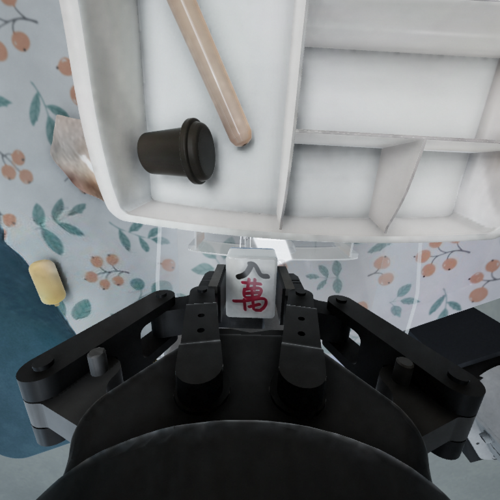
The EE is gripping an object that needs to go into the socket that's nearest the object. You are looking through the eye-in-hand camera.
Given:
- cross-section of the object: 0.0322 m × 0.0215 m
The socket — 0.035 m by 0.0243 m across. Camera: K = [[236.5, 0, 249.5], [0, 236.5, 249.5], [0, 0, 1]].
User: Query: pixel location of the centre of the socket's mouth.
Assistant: (239, 317)
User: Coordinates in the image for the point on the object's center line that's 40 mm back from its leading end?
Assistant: (251, 255)
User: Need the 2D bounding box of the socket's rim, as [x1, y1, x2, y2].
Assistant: [212, 308, 265, 329]
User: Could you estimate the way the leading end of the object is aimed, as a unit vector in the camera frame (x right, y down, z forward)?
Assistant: [-0.02, 0.96, 0.27]
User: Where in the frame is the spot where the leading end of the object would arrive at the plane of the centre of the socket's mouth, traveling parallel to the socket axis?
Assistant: (250, 319)
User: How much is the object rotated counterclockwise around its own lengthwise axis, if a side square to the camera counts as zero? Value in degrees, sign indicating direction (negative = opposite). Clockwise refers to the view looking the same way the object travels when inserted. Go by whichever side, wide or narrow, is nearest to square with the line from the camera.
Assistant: 0
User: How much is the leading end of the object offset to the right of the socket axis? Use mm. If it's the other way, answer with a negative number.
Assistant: +7.3
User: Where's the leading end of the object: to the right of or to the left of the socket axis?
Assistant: Right
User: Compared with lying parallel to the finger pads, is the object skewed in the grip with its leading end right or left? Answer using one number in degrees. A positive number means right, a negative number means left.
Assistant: 0
